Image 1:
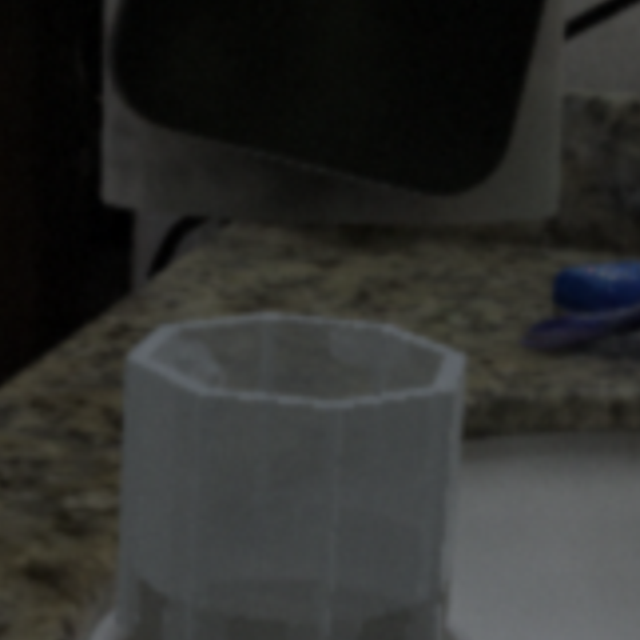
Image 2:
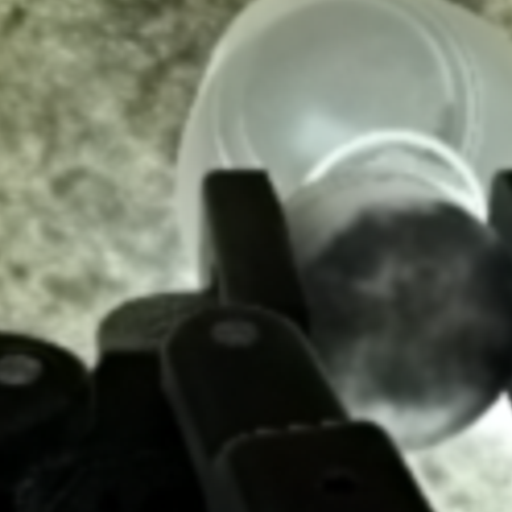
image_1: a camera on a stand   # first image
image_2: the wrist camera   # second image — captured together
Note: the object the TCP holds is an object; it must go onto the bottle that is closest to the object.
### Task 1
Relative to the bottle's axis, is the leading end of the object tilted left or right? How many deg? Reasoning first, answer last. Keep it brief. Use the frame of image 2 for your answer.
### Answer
Leading end at (366, 284)
20 mm back along its center line: (399, 327)
If it were straight, that would be at (377, 326)
The difference has a component of 22.0 px right
At about 9.41 px/mm, that's 22.0 / 9.41 = 2.3 mm
Its tail end leans asin(2.3 / 20) = 7° that way, so its leading end points left
So: 7° left
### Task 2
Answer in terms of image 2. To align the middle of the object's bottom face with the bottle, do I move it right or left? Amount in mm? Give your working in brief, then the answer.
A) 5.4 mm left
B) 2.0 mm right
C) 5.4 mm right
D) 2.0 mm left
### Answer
Leading end at (366, 284), bottle at (404, 260)
Gap along the axis ≈ 11.3 mm
Pushed straight on, it lands at (361, 264)
Its miss has a component of 42.6 px left
Scale that way ≈ 7.9 px/mm
Offset = 42.6 / 7.9 = 5.4 mm
So: C
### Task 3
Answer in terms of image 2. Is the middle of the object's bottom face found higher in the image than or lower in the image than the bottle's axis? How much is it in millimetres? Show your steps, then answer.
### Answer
Leading end at (366, 284), bottle at (404, 260)
Gap along the axis ≈ 11.3 mm
Pushed straight on, it lands at (361, 264)
Its miss has a component of 3.8 px down in the image
Scale that way ≈ 7.77 px/mm
Offset = 3.8 / 7.77 = 0.5 mm
So: 0.5 mm lower
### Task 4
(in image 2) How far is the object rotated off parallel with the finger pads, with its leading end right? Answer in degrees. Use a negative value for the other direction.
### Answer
0
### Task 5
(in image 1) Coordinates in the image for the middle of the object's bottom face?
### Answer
(329, 203)
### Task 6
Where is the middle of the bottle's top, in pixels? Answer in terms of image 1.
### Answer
(299, 354)
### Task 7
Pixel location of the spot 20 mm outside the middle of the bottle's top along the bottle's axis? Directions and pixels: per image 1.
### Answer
(311, 55)
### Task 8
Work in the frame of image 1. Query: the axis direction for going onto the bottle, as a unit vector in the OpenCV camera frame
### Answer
[-0.04, 0.98, 0.20]
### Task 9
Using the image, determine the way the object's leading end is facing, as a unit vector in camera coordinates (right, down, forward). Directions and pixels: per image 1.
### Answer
[-0.03, 1.00, 0.08]
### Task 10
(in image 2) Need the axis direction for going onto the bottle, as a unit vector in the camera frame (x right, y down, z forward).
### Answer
[0.12, -0.07, 0.99]
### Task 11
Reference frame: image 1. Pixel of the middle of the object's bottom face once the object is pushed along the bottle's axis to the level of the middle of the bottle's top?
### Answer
(322, 377)
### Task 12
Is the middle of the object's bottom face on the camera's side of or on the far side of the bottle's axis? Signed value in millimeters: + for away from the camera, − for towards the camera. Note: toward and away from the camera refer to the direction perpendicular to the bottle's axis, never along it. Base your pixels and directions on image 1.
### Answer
-5.2
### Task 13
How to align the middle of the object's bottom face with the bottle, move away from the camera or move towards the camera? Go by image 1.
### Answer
away
